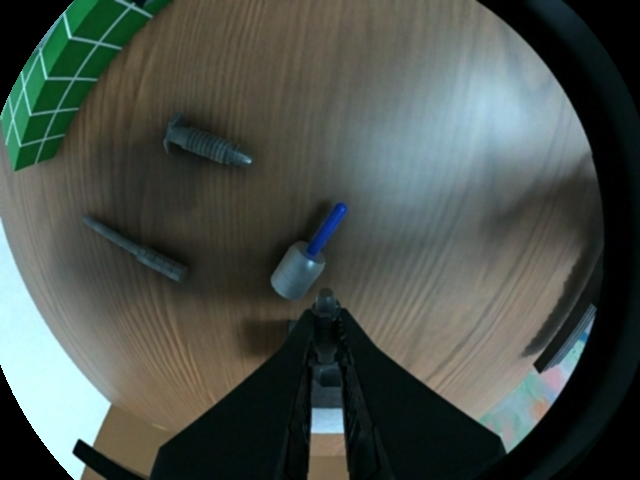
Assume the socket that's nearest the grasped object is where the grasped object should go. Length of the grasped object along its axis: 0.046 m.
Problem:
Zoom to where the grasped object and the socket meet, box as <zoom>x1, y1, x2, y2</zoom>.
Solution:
<zoom>210, 210, 410, 410</zoom>
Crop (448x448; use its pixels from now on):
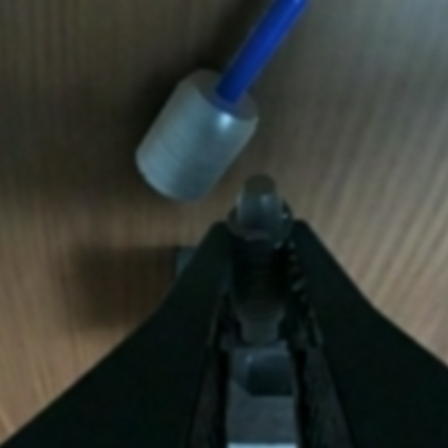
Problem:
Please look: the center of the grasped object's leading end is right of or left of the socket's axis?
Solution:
left
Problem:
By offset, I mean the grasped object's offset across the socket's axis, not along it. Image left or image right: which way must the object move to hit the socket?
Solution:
Image right
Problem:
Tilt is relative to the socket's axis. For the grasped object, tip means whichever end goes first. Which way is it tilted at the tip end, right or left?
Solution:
right
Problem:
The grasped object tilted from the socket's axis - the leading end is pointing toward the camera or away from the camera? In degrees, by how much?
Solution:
away, 9.1°
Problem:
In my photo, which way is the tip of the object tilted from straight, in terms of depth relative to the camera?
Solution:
Away from the camera
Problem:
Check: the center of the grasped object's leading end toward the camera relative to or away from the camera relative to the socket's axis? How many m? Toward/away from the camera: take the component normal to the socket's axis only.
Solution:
toward, 0.001 m
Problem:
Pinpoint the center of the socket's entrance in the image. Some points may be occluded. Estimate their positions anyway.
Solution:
[275, 375]
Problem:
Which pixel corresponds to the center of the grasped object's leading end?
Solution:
[259, 327]
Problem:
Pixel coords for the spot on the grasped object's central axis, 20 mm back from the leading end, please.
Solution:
[259, 279]
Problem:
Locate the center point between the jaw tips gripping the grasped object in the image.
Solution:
[259, 245]
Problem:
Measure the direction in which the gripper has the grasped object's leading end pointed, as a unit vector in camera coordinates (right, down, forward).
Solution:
[0.02, 0.82, 0.56]
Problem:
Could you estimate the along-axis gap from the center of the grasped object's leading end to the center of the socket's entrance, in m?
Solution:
0.021 m
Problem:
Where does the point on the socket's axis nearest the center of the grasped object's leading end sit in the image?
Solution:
[286, 327]
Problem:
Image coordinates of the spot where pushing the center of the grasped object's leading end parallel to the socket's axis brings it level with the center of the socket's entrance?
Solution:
[251, 375]
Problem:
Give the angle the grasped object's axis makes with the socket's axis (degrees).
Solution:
9.7°
